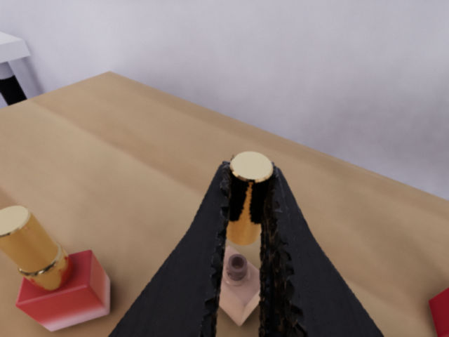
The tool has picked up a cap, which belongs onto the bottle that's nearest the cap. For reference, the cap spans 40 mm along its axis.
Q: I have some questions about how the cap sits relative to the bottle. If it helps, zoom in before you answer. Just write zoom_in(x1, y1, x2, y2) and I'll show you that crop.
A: zoom_in(170, 150, 320, 300)
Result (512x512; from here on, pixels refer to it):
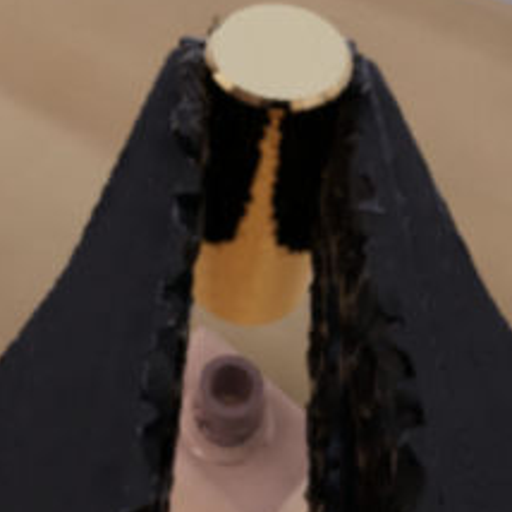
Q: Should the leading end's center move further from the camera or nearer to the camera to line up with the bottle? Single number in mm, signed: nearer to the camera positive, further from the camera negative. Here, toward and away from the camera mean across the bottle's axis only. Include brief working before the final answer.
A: Leading end at (247, 268), bottle at (231, 385)
Gap along the axis ≈ 29.1 mm
Pushed straight on, it lands at (231, 380)
Its miss has a component of 5.2 px further from the camera
Scale that way ≈ 6.22 px/mm
Offset = 5.2 / 6.22 = 0.8 mm
=> 0.8
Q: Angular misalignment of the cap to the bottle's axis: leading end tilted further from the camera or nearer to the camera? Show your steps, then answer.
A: If it were straight, the cap would be seen about 35° from end-on
It's seen about 31° from end-on
Its rear end leans 35 - 31 = 4° nearer to the camera, so its leading end points further from the camera
=> Further
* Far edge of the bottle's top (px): (235, 354)
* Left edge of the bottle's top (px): (197, 379)
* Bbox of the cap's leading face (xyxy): [185, 215, 308, 325]
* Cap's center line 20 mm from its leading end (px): (260, 173)
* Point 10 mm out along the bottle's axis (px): (236, 351)
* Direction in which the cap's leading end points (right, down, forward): [-0.03, 0.70, 0.71]
